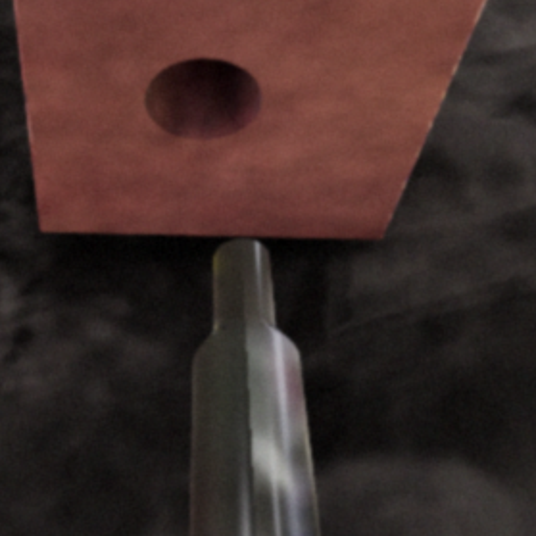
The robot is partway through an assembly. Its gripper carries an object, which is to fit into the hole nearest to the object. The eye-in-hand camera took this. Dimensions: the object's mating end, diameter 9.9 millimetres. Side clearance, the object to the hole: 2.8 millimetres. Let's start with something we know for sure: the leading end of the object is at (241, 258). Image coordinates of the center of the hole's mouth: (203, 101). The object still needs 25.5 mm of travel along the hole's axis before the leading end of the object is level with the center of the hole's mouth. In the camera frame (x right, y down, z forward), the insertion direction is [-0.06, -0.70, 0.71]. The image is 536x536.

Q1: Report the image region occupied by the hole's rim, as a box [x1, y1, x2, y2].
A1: [144, 58, 262, 139]
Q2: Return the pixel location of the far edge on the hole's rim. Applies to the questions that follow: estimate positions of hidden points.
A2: (205, 140)
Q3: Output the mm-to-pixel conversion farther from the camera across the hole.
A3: 5.2
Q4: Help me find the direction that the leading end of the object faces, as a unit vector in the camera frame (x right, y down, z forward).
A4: [-0.05, -0.56, 0.83]
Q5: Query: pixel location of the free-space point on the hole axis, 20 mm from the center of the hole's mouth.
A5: (206, 226)
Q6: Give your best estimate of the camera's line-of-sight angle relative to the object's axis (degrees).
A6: 47
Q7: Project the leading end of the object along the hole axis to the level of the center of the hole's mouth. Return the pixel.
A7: (231, 90)
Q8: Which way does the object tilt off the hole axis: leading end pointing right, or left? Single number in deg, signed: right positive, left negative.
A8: 1
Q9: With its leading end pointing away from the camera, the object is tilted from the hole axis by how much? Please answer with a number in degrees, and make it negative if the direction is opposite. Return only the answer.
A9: 11
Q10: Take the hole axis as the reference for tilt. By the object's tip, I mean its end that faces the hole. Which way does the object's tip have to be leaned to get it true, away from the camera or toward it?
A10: Toward
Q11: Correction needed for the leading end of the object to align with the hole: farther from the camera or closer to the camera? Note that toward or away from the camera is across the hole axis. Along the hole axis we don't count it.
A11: farther
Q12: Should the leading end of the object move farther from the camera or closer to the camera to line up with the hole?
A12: farther
